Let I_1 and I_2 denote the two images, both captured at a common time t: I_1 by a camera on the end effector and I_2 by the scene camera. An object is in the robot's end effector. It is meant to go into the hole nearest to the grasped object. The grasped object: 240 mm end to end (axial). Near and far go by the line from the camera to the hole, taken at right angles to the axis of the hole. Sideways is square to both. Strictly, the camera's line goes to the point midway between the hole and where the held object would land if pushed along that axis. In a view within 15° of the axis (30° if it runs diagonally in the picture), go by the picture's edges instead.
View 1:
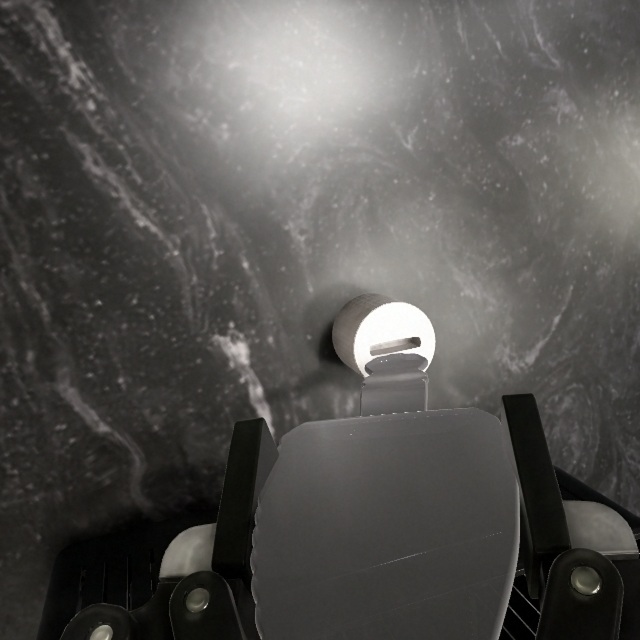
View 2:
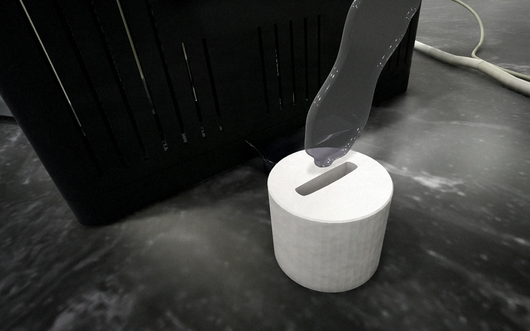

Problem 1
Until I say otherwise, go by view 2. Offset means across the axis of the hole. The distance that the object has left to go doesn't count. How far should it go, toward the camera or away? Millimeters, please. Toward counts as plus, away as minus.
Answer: +3.6 mm

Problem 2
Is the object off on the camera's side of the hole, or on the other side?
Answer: the other side

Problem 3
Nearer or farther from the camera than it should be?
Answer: farther

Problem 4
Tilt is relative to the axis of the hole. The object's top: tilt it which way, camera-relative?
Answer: Toward the camera.

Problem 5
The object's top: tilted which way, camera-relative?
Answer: Away from the camera.

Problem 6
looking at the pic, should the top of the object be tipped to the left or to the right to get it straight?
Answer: left

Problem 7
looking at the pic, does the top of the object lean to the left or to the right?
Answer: right

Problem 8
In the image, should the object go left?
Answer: No
